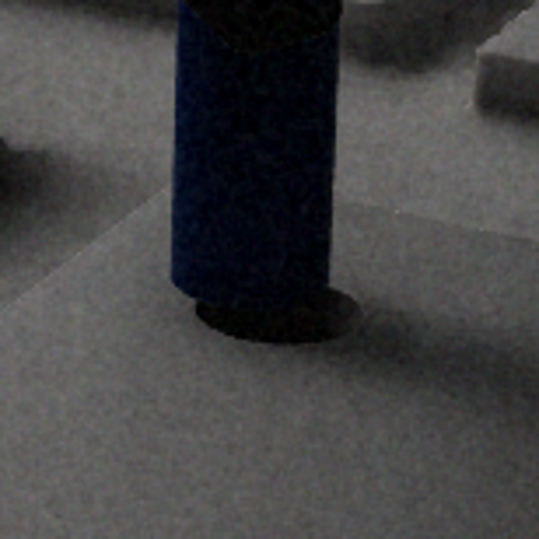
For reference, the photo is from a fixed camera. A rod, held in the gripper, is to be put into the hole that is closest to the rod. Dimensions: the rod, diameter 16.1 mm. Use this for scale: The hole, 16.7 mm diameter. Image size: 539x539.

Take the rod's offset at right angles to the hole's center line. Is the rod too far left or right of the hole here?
left
